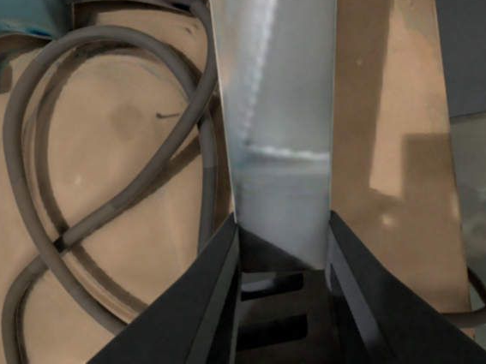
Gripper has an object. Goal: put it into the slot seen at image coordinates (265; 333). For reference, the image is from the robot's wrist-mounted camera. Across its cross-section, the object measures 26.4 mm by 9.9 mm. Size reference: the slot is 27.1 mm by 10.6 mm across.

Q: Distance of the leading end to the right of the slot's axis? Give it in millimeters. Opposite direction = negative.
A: +11.0

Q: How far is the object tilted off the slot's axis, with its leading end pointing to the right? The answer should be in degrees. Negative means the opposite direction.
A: -7.0

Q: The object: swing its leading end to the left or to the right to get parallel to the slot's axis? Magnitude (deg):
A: Right, 7.0°

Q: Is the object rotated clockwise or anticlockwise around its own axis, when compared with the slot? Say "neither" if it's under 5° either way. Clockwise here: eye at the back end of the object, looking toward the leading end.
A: neither

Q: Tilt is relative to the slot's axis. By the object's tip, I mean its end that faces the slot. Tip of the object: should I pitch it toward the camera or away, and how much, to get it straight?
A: Toward, 19.4°

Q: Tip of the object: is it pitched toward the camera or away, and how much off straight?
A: Away, 19.4°

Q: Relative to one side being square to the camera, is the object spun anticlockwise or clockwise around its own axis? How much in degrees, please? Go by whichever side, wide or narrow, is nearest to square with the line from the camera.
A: Anticlockwise, 0.2°

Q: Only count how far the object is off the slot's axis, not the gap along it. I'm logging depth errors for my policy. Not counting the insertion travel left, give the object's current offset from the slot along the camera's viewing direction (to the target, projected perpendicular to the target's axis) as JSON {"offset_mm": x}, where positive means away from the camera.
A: {"offset_mm": -2.0}

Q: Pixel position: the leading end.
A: (284, 258)

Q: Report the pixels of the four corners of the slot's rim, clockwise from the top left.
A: (226, 329), (306, 313), (308, 337), (220, 354)

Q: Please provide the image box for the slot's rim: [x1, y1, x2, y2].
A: [220, 313, 308, 354]

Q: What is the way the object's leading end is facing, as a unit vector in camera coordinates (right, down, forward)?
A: [0.04, 0.91, 0.41]

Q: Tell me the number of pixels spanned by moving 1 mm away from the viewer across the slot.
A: 2.3

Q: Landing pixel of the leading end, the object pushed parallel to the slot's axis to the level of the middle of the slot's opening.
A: (300, 326)

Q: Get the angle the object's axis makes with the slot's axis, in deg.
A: 20.6°
